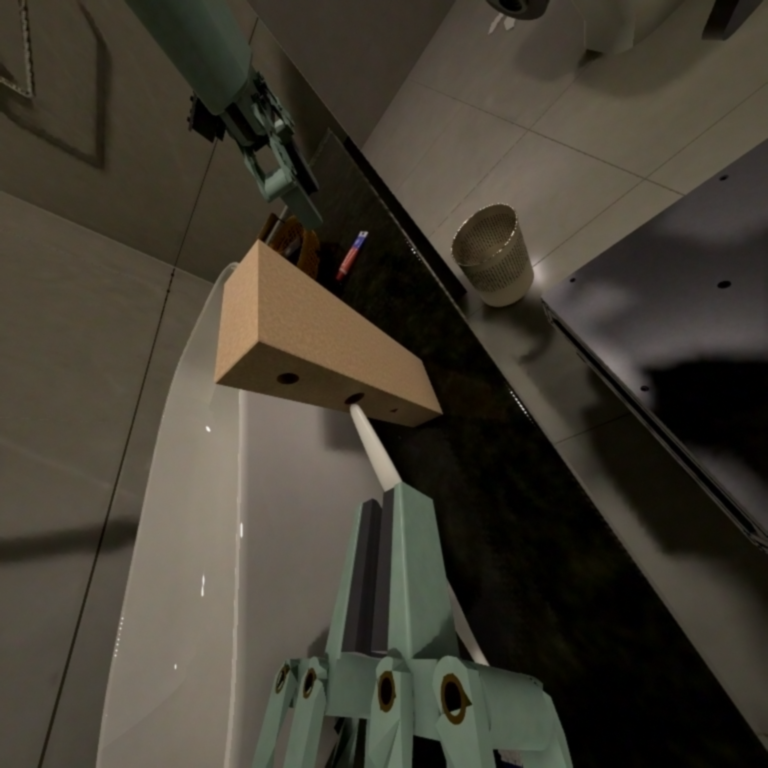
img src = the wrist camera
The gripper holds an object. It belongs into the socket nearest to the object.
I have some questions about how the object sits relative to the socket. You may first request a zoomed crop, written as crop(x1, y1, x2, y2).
crop(320, 370, 450, 500)
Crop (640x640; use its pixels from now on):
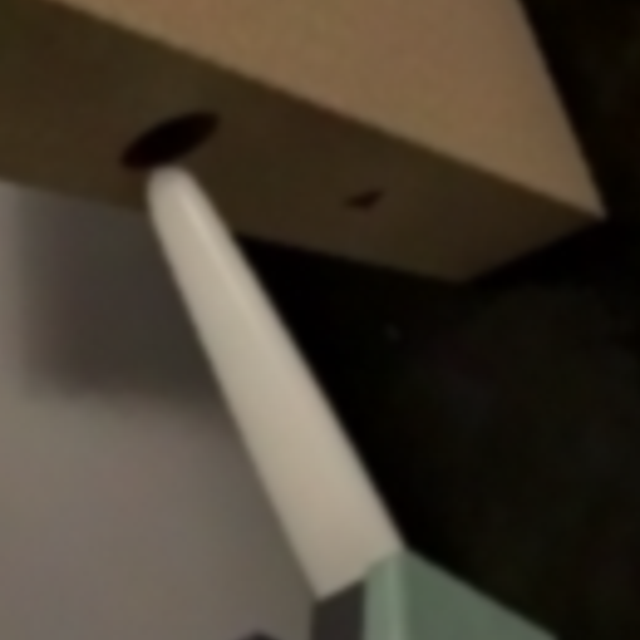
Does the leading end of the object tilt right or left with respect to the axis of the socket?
left
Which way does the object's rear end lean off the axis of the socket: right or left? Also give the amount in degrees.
14° right
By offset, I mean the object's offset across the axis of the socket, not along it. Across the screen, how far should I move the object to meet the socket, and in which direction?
1.7 mm to the right
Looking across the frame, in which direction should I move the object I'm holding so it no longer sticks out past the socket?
To the right.
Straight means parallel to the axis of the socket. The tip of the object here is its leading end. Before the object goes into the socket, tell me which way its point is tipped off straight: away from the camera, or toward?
Toward
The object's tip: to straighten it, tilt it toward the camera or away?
Away, by 13°.
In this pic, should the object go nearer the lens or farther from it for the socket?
Nearer
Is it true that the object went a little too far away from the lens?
Yes
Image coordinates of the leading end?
[159, 169]
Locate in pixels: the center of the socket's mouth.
[169, 141]
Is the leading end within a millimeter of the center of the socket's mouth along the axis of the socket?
yes
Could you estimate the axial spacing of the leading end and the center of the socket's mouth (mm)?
1.0
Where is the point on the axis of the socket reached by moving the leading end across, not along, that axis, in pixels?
[171, 149]
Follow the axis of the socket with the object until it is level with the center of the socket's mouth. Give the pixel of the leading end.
[158, 161]
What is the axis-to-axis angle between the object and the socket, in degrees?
19
